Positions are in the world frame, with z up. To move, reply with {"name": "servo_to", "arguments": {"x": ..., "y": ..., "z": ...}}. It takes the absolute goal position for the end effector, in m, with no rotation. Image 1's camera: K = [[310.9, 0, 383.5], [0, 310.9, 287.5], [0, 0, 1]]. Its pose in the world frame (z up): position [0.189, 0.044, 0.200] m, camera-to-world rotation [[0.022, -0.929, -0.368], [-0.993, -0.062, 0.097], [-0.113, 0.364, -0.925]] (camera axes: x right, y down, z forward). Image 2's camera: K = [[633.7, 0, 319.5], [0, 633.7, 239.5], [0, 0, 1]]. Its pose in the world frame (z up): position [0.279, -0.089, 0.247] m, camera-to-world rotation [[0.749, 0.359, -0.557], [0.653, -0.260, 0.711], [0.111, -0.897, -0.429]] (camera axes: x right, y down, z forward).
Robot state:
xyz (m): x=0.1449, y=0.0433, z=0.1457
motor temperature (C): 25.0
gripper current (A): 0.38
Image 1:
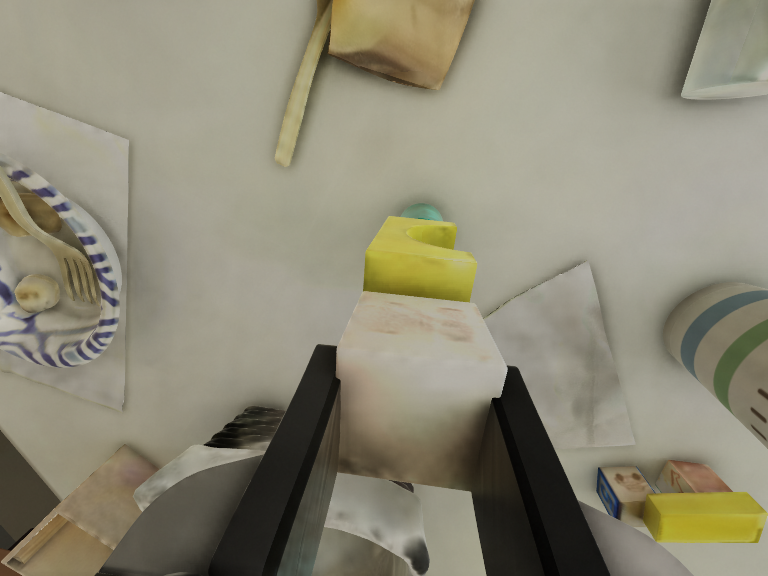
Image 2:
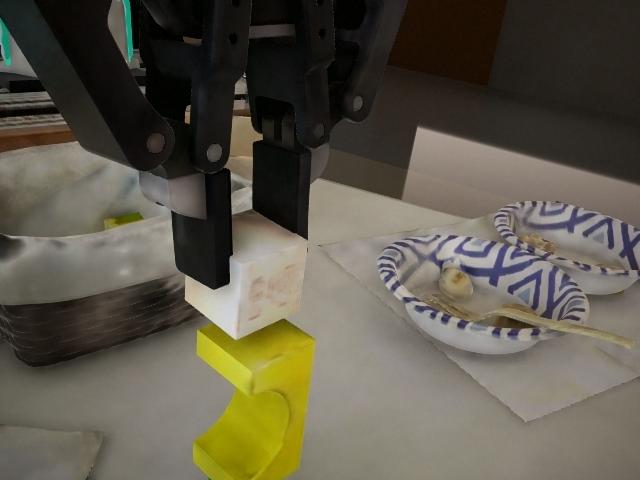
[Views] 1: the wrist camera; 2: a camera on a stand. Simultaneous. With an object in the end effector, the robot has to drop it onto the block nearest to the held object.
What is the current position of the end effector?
x=0.1449, y=0.0433, z=0.1457

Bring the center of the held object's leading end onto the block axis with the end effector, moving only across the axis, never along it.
{"name": "servo_to", "arguments": {"x": 0.1529, "y": 0.0434, "z": 0.1457}}

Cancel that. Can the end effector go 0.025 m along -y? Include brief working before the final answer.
Now at x=0.1449, y=0.0433, z=0.1457
Move by x=0.0000, y=-0.0250, z=0.0000
x: 0.1449 + 0.0000 = 0.1449
y: 0.0433 - 0.0250 = 0.0183
z: 0.1457 + 0.0000 = 0.1457
So: {"name": "servo_to", "arguments": {"x": 0.1449, "y": 0.0183, "z": 0.1457}}

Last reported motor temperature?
25.0 C
